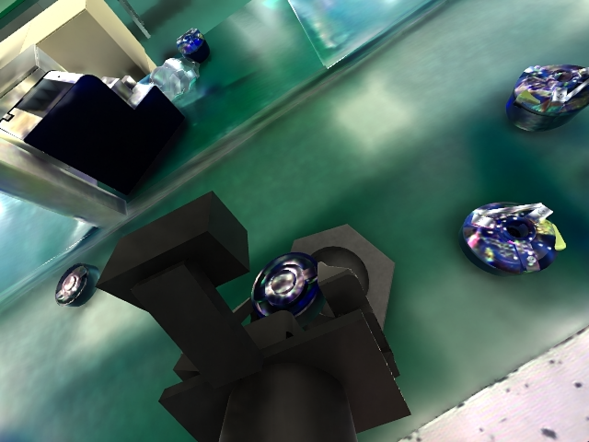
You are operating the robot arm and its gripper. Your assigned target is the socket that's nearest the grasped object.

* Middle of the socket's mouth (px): (332, 279)
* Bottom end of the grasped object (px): (293, 293)
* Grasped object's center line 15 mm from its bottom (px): (286, 285)
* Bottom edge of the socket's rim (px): (335, 317)
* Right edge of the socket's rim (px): (368, 277)
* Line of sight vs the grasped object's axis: 38°
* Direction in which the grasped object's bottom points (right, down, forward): [0.41, 0.67, 0.61]
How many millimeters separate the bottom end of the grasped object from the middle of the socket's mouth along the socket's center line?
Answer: Unclear from nearly end-on: probably 23 to 48 mm. A look from the side would help.
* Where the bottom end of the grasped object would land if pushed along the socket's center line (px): (301, 296)
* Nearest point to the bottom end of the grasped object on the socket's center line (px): (327, 274)
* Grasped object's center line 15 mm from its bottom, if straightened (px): (288, 291)
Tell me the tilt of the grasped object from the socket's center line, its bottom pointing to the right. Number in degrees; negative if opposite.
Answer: 8
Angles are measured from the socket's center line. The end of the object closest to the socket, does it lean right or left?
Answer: It leans right.
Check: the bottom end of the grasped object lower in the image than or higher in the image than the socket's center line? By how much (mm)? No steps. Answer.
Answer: 15.2 mm lower
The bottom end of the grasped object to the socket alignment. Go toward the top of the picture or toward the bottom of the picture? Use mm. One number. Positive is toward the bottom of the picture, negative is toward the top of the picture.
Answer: -15.2
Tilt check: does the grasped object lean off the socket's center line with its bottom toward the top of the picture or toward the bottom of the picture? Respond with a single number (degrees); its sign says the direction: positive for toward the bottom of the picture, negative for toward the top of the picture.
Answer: 21
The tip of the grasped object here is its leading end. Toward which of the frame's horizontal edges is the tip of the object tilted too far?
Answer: Toward the bottom edge
